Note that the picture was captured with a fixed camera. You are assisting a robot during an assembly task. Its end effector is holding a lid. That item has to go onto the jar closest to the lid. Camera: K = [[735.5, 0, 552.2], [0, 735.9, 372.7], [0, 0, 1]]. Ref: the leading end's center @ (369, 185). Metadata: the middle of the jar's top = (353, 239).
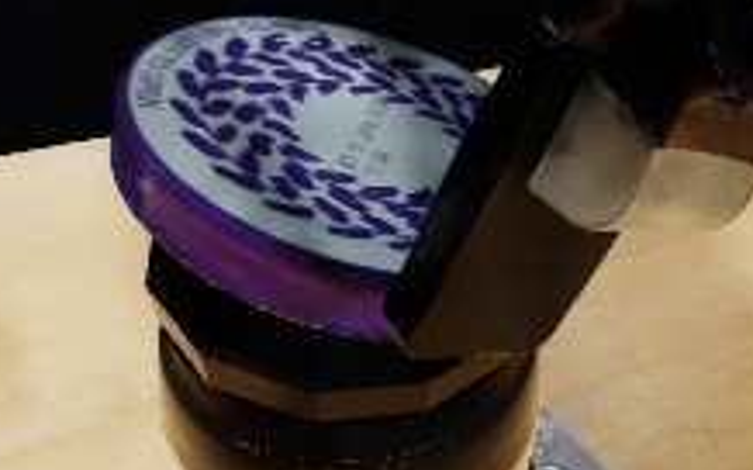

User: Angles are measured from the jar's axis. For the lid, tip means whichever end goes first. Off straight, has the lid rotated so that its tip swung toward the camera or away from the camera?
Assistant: Toward the camera
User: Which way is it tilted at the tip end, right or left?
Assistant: left
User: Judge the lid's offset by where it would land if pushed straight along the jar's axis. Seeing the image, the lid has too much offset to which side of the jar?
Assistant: The right
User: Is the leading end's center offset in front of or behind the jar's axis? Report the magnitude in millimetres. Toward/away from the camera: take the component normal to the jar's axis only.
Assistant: behind, 1.0 mm
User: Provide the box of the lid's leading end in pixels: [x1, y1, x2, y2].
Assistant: [109, 66, 575, 345]
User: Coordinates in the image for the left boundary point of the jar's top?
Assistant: (144, 241)
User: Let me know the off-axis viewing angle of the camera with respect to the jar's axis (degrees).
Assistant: 47°
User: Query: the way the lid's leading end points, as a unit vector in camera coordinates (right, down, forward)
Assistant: [-0.35, 0.67, 0.65]
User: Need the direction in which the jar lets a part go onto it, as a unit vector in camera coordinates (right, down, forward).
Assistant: [-0.16, 0.61, 0.78]
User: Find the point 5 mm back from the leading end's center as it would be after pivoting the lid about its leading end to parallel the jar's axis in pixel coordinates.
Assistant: (368, 157)
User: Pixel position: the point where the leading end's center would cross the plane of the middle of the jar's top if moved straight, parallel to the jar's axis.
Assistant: (371, 235)
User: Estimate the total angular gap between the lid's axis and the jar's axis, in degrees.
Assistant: 14°
